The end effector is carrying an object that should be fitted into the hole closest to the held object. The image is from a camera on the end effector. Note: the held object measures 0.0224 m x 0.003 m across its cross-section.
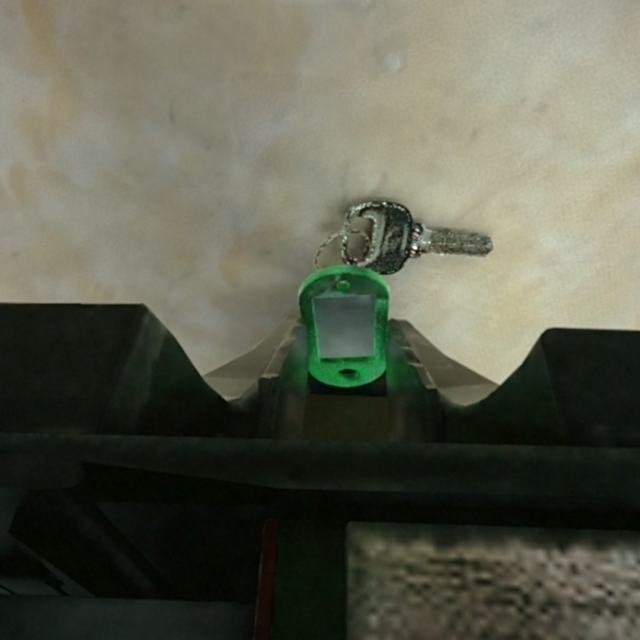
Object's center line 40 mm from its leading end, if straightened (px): (341, 305)
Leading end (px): (348, 383)
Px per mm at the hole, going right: 3.4

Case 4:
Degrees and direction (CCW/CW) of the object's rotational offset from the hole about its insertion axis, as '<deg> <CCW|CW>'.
6 CCW
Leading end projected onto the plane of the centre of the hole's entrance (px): (348, 387)
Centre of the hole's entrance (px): (347, 388)
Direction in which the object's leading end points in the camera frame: [0.06, 0.62, 0.78]

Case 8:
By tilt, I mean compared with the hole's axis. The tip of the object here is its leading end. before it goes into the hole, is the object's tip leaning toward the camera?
yes

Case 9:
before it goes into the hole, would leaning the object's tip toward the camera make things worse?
yes
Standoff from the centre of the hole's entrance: 3 mm

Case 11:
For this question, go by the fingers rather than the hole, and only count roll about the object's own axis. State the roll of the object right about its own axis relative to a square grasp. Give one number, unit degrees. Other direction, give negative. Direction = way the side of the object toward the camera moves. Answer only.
3
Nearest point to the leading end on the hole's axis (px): (346, 384)
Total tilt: 5°
